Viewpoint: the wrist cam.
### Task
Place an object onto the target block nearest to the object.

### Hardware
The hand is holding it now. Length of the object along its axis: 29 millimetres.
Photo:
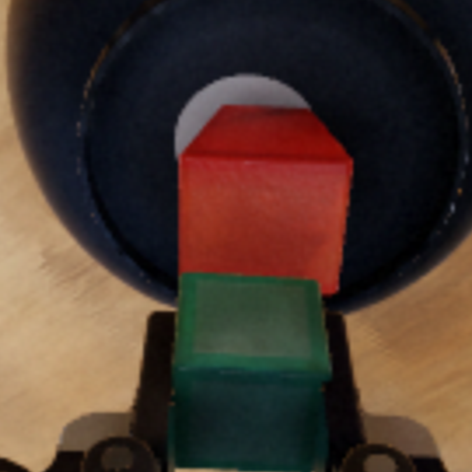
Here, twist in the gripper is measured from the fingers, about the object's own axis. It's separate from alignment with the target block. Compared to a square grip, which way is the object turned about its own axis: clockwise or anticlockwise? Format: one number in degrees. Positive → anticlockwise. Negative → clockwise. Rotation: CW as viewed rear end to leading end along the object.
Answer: -2.8
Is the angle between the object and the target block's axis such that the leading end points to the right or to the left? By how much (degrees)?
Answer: Left, 1.3°
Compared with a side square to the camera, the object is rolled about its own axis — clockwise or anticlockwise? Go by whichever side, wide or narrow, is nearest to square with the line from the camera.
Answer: Clockwise
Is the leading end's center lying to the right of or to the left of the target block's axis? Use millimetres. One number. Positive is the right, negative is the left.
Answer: -3.7
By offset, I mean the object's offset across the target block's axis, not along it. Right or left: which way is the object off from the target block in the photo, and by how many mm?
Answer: Left, 3.7 mm
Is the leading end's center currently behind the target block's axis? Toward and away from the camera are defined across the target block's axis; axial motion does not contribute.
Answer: Yes
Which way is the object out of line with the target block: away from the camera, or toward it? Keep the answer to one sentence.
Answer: It is out of line away from the camera.
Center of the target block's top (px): (262,229)
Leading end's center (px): (245,325)
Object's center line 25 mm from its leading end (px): (246,407)
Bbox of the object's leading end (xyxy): [175, 268, 320, 376]
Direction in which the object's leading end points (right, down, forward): [0.02, -0.59, 0.81]
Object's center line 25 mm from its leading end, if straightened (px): (243,406)
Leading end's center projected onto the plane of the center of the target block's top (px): (246,239)
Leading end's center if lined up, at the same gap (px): (262,314)
